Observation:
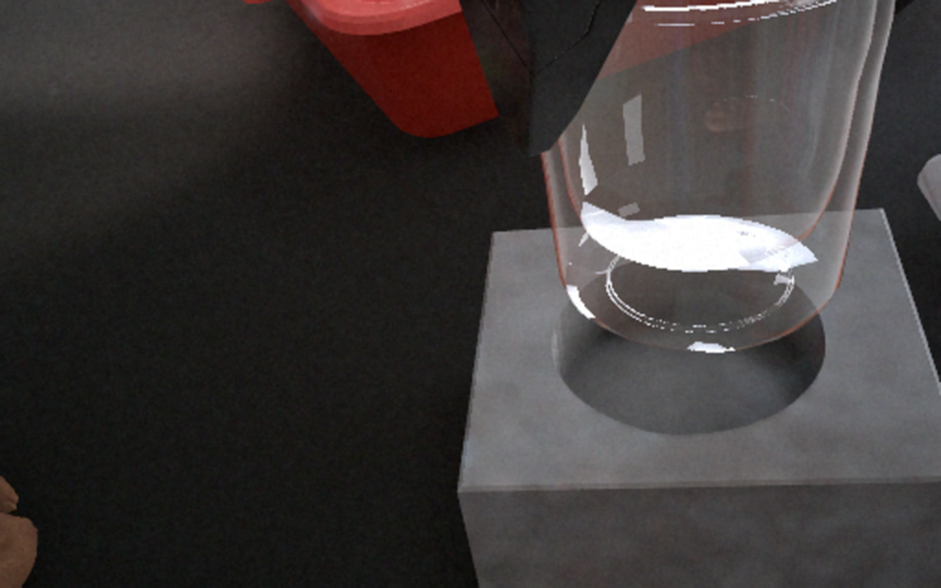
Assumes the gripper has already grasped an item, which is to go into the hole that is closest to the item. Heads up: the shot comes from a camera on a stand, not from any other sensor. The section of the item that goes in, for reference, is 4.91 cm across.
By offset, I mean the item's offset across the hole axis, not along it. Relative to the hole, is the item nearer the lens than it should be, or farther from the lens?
Nearer

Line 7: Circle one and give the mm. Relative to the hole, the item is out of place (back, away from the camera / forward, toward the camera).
Forward, toward the camera, 8.3 mm

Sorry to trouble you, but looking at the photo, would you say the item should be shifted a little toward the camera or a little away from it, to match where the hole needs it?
away

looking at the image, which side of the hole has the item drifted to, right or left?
right

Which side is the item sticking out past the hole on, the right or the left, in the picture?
right

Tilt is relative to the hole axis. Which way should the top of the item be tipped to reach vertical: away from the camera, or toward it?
toward

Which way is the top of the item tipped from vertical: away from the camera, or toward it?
away
